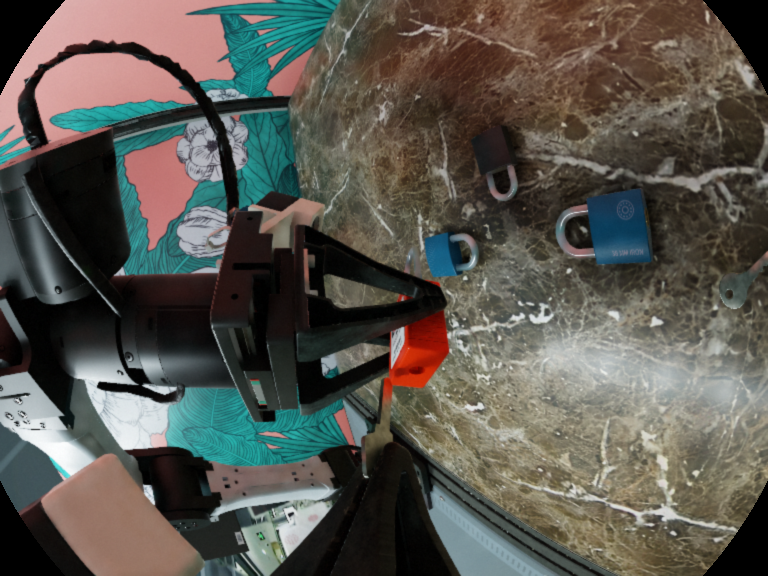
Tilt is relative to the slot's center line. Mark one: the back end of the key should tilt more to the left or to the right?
right

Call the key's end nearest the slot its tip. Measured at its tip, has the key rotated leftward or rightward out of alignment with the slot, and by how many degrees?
Rightward, 2°

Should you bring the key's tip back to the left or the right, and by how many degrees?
The left, 2°

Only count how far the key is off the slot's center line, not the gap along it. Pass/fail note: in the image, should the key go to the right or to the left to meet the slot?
To the right

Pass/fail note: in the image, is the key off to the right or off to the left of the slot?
Off to the left

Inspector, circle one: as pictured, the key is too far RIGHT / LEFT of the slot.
Left

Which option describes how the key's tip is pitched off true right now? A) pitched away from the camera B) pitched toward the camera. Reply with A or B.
A

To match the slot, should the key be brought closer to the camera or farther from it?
Closer

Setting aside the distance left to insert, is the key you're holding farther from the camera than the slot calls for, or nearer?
Farther

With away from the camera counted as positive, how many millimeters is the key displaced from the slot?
5.3 mm
